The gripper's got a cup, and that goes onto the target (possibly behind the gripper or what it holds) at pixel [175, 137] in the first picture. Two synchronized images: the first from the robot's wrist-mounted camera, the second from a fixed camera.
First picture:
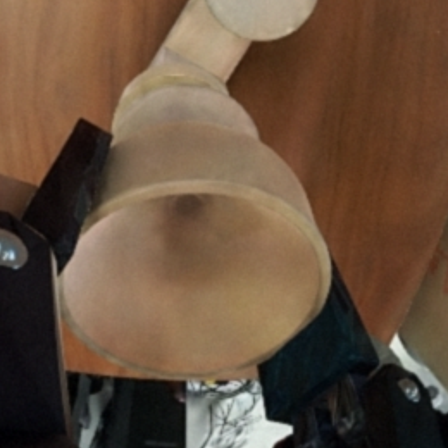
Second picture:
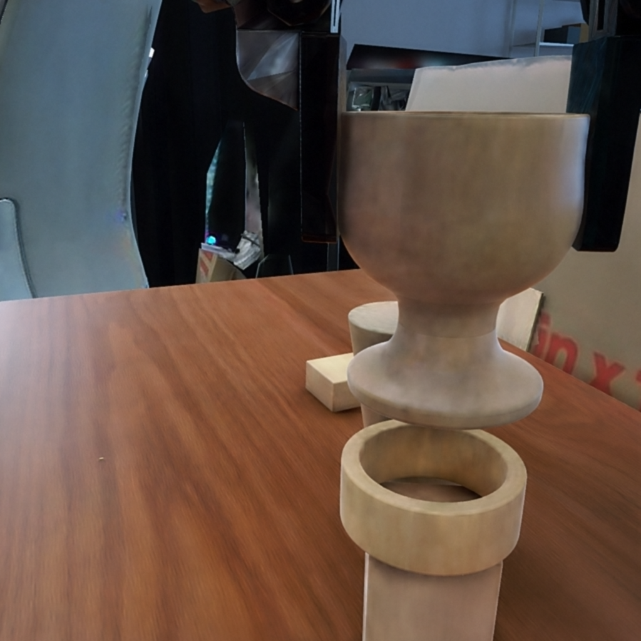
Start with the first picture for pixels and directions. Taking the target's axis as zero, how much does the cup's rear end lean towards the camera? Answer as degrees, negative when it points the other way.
0.6
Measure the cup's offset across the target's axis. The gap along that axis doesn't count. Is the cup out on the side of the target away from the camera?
No
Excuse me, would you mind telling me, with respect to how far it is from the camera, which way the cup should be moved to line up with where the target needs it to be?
Farther from the camera
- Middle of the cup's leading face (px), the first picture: [184, 153]
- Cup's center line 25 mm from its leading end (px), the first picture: [187, 200]
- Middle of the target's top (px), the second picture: [432, 458]
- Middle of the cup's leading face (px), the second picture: [441, 387]
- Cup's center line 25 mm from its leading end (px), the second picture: [449, 277]
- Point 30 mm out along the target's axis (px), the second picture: [442, 332]
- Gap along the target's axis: 16 mm
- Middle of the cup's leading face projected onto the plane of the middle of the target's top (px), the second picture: [436, 452]
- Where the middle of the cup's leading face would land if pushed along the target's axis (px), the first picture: [183, 131]
